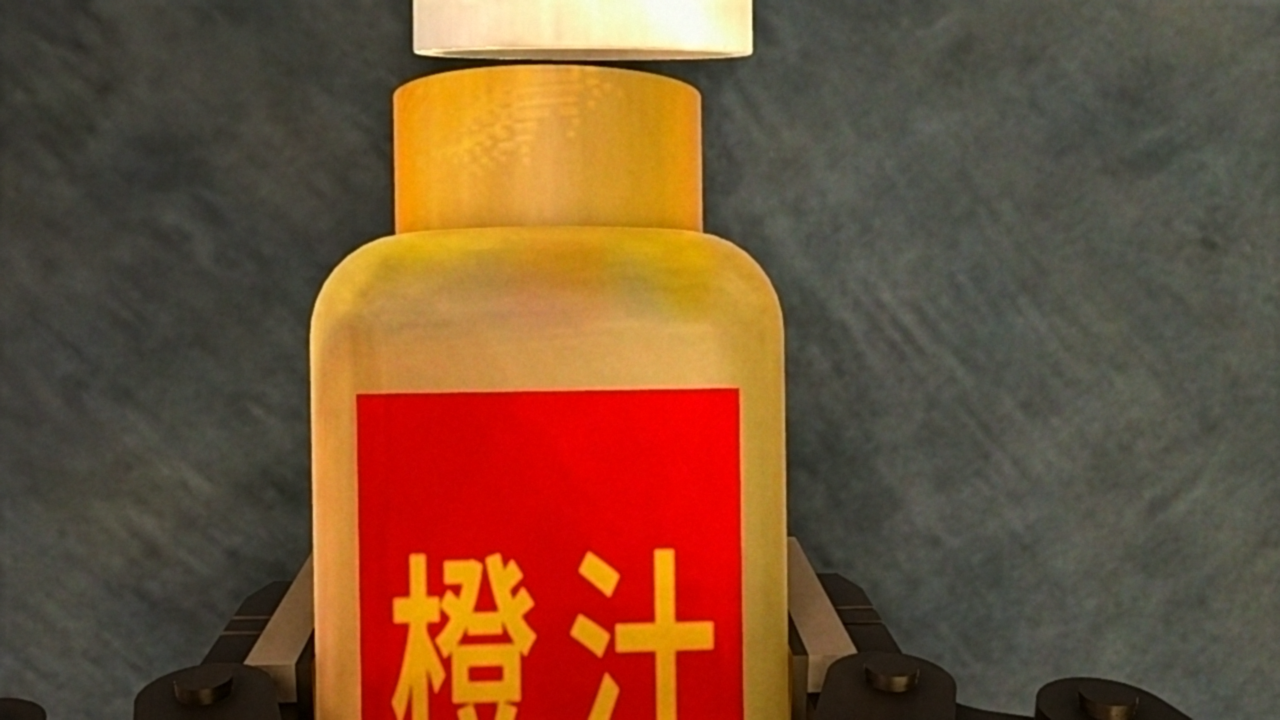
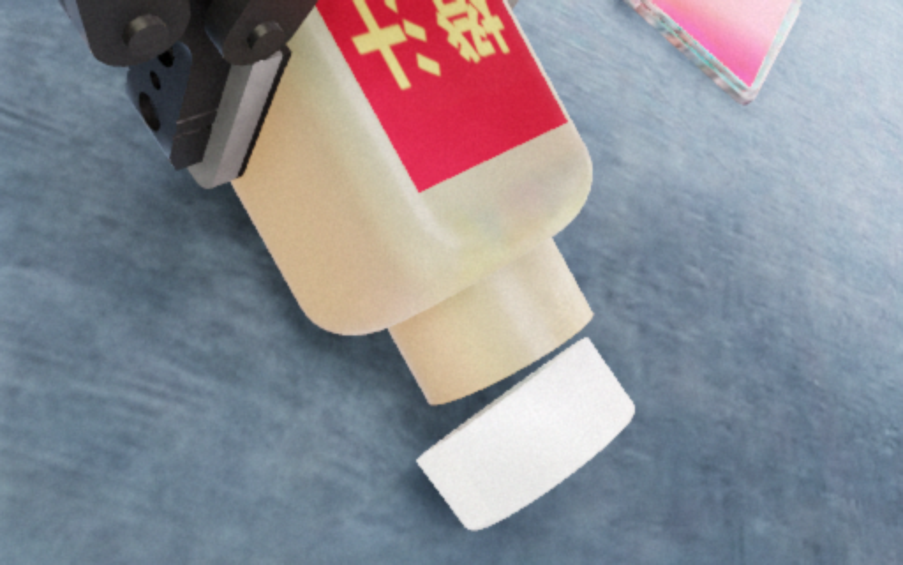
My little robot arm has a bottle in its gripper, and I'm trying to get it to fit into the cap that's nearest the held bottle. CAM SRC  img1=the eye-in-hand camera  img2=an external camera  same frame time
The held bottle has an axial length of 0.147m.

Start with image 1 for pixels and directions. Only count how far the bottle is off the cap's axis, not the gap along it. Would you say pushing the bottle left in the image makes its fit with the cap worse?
Yes
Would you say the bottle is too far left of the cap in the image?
Yes
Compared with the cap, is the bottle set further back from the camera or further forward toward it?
Further forward
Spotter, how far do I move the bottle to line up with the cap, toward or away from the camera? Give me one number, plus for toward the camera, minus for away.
-4.1 mm
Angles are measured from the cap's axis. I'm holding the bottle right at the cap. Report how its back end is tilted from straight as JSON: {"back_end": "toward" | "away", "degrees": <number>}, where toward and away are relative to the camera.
{"back_end": "toward", "degrees": 12}
